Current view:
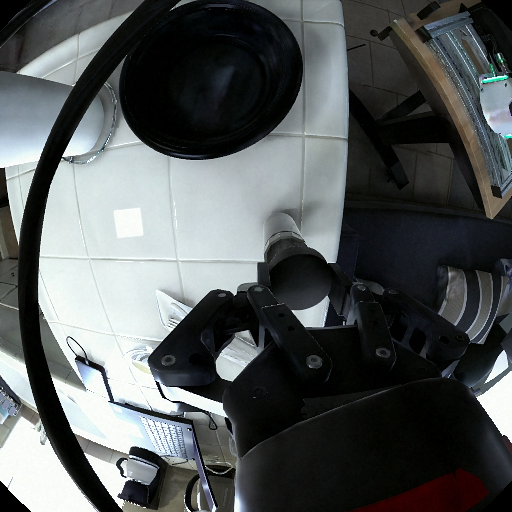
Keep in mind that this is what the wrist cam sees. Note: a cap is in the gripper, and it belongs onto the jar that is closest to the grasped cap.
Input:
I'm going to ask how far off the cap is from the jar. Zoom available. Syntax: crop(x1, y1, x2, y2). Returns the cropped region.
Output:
crop(230, 210, 350, 330)
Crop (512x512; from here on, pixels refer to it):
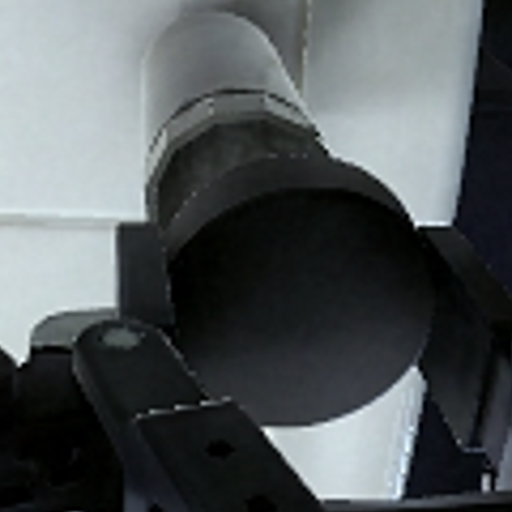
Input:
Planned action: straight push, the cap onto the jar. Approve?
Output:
No. Swing the cap's rear end 4° toward the camera, pivoting on its leading end. Move the cap 4.0 mm left. Then push it straight on.
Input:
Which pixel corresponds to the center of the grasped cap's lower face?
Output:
[288, 277]
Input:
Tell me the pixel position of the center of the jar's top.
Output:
[244, 205]
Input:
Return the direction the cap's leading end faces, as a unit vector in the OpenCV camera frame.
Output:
[0.00, -0.46, 0.89]
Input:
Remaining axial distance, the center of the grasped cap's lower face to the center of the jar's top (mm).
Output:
33.1 mm
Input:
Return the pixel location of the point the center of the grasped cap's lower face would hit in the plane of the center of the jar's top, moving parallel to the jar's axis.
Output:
[263, 198]
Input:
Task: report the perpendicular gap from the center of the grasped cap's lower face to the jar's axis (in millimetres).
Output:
4.1 mm
